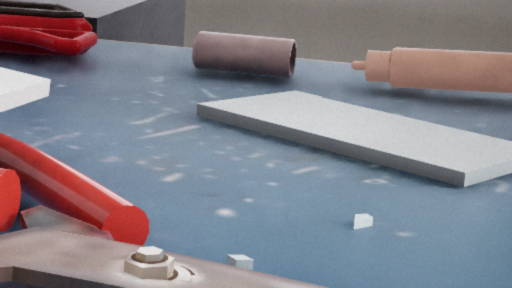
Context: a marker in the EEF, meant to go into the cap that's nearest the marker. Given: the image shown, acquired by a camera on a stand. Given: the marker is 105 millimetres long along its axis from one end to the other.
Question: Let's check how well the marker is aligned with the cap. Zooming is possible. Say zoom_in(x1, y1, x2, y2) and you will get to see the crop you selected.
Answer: zoom_in(200, 0, 460, 260)
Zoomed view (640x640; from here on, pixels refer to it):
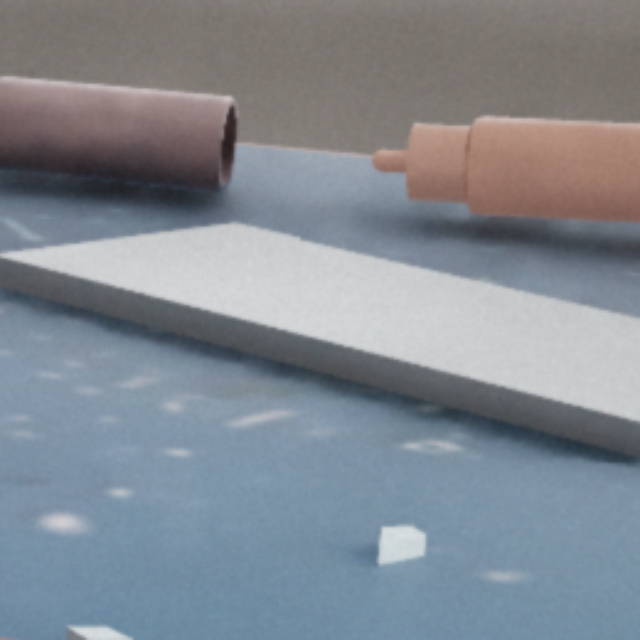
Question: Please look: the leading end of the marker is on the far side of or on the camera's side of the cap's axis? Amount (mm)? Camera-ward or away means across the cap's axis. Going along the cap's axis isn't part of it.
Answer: 0.1 mm to the far side
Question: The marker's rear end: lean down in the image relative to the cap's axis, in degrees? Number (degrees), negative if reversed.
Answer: -3
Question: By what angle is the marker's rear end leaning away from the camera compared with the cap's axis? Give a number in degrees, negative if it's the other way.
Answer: -4
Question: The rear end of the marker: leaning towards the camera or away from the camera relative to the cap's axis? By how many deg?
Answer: 4° towards
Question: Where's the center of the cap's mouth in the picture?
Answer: (228, 145)
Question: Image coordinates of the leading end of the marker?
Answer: (372, 160)
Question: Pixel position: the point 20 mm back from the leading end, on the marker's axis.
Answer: (542, 168)
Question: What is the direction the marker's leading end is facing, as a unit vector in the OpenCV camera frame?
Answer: [-0.97, -0.07, 0.25]
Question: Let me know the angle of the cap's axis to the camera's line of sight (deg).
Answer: 81
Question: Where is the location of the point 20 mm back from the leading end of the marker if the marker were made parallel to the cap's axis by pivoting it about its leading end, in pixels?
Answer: (542, 176)
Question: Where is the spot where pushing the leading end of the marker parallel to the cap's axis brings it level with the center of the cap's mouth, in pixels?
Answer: (228, 146)
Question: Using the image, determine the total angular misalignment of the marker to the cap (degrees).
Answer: 5
